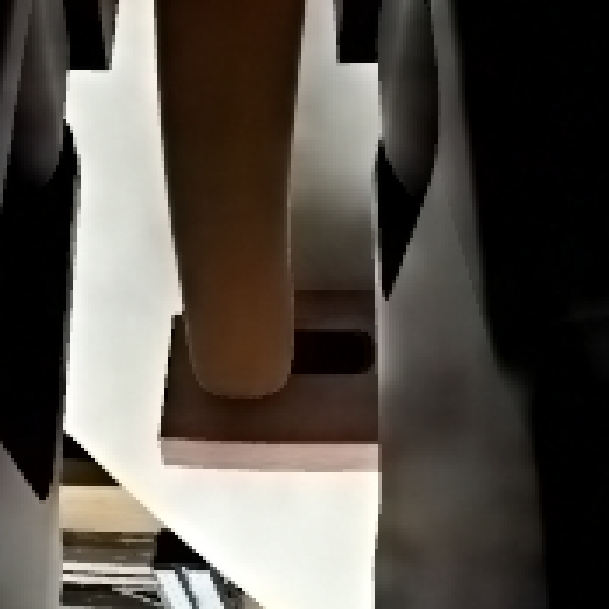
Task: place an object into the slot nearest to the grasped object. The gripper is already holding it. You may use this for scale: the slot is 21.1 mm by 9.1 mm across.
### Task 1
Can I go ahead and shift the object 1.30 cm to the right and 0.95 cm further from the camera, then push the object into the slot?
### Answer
No. Roll the object 2.6 deg clockwise, as seen from its rear end. Then make that move, and slide it straight in.
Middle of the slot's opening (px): (312, 352)
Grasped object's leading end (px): (241, 387)
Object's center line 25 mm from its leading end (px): (242, 347)
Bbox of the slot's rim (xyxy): [259, 332, 364, 371]
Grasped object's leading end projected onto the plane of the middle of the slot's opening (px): (241, 387)
